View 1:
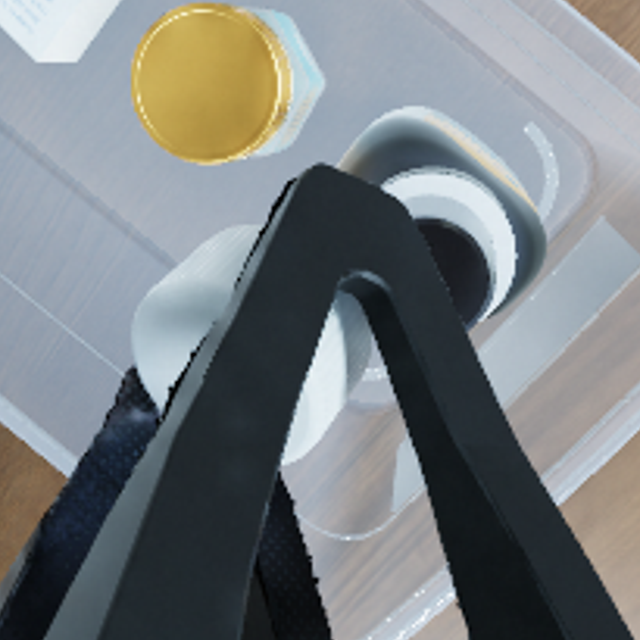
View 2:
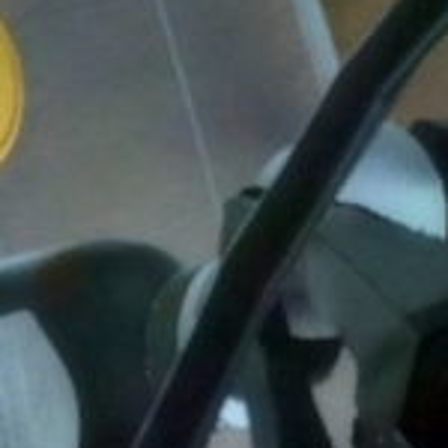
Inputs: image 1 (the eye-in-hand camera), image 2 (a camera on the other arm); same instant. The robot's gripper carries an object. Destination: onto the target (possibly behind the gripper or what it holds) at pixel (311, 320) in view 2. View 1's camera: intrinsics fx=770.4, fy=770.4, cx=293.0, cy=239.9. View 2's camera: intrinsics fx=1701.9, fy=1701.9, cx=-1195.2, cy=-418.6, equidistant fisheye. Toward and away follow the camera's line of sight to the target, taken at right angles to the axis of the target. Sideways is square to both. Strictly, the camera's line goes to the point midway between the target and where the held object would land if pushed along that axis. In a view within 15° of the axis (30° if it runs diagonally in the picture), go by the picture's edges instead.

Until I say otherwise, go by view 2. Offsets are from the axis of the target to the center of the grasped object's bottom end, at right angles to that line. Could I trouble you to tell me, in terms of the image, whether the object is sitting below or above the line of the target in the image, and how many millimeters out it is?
Above, 12.4 mm
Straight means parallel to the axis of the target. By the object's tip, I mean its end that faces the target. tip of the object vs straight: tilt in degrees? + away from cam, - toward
+23°
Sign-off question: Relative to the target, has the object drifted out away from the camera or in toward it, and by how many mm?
In toward the camera, 16.6 mm
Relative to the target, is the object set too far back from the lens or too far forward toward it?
Too far forward toward the lens, 16.6 mm.
